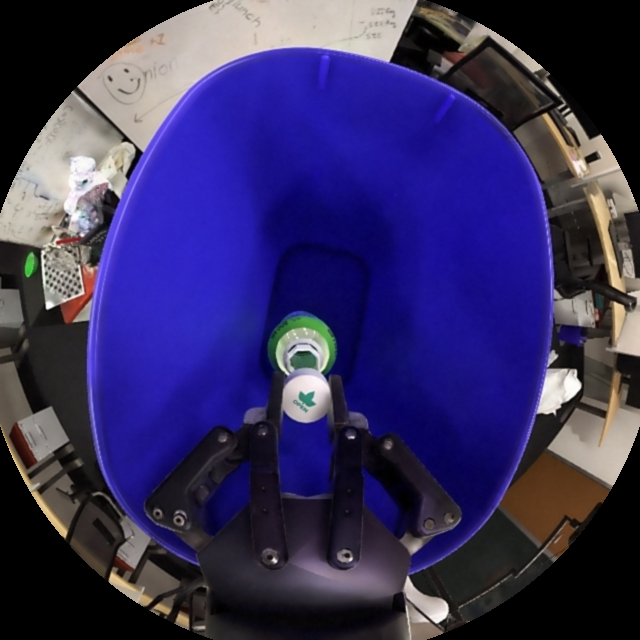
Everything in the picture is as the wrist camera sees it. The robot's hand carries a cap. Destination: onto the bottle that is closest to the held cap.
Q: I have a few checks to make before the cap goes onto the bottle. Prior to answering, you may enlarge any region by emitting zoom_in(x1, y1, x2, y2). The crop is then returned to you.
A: zoom_in(220, 320, 350, 450)
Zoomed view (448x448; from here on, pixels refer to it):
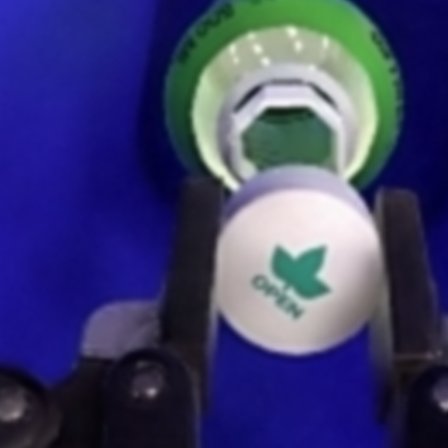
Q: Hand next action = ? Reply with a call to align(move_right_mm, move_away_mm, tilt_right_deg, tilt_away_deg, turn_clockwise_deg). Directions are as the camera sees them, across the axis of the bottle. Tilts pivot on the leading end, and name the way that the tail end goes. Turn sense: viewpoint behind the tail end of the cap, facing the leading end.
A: align(0.4, -13.5, 0, 5, 0)
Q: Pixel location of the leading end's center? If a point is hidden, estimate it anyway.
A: (295,240)
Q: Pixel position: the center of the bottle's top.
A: (288,154)
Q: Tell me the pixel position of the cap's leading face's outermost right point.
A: (373,232)
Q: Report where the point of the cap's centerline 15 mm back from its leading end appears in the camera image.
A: (297,264)
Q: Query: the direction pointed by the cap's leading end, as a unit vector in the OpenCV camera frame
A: [-0.08, 0.02, 1.00]
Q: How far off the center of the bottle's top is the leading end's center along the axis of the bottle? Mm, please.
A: Hard to tell from nearly end-on: about 12 to 29 mm. A side view would help.
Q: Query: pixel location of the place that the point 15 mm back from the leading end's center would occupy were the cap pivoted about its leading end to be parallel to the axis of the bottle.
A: (298,270)
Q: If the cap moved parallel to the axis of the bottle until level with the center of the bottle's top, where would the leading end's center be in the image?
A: (292,217)
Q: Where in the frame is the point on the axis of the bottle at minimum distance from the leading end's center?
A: (290,172)
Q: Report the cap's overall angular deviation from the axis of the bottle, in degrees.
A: 5
